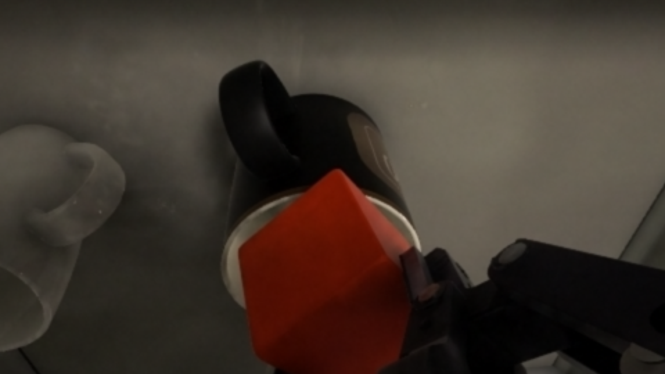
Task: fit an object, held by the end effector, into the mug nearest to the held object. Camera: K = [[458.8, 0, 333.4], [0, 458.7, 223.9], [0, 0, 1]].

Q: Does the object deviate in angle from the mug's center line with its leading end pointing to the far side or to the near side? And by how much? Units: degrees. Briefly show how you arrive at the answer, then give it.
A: Leading end at x=325, y=243
30 mm back along its center line: x=347, y=297
If it were straight, that would be at x=332, y=303
The difference has a component of 2.8 px to the near side
At about 1.88 px/mm, that's 2.8 / 1.88 = 1.5 mm
Its rear end leans asin(1.5 / 30) = 3° that way, so its leading end points to the far side
Answer: 3° to the far side

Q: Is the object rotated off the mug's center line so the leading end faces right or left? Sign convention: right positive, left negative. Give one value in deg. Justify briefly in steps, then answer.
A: Leading end at x=325, y=243
30 mm back along its center line: x=347, y=297
If it were straight, that would be at x=332, y=303
The difference has a component of 16.2 px right
At about 2.92 px/mm, that's 16.2 / 2.92 = 5.5 mm
Its rear end leans asin(5.5 / 30) = 11° that way, so its leading end points left
Answer: -11

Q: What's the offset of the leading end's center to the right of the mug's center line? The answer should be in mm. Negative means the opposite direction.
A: 2.4

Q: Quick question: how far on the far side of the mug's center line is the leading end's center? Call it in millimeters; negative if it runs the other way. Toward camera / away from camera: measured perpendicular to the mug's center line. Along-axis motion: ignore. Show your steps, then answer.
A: Leading end at x=325, y=243, mug at x=322, y=270
Gap along the axis ≈ 12.7 mm
Pushed straight in, it lands at x=323, y=221
Its miss has a component of 47.8 px to the near side
Scale that way ≈ 1.66 px/mm
Offset = 47.8 / 1.66 = 28.8 mm
Answer: -28.8
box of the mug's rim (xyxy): [226, 195, 415, 326]
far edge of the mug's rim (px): x=328, y=326
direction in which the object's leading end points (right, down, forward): [-0.27, -0.59, 0.76]
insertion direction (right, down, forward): [-0.09, -0.65, 0.75]
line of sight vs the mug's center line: 47°
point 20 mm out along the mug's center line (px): x=325, y=304
